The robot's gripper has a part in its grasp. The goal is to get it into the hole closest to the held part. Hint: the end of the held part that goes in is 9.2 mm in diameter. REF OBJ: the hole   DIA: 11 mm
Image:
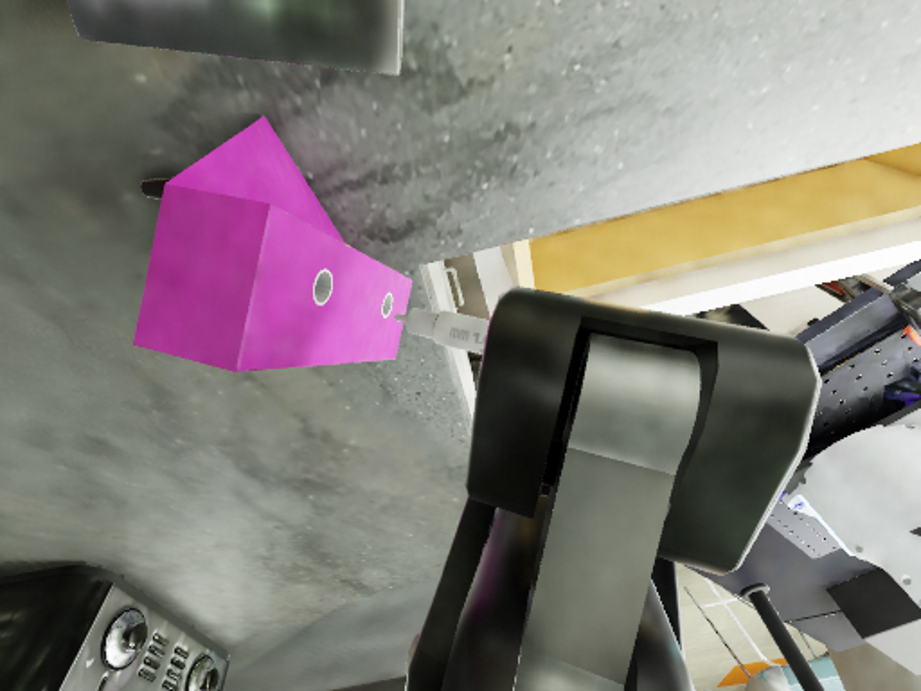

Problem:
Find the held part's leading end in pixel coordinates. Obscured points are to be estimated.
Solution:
(394, 316)

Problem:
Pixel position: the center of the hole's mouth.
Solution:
(323, 287)

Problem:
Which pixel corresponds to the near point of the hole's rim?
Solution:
(315, 285)

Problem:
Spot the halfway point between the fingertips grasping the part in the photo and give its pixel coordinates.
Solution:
(585, 350)

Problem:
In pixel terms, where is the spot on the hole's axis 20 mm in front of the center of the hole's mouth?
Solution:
(376, 298)

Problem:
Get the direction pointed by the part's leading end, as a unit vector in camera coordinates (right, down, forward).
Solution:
[-0.94, -0.23, 0.25]

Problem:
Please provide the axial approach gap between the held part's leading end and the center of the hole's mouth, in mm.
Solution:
24.8 mm

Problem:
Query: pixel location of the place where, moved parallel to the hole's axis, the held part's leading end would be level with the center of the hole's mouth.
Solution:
(331, 302)

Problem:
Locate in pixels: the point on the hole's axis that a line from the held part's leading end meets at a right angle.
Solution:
(389, 301)

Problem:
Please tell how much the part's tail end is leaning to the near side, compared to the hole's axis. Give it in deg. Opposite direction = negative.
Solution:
+4

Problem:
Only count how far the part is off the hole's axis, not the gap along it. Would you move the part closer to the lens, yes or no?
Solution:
Yes

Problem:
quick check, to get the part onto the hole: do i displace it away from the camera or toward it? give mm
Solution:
toward the camera, 8.4 mm
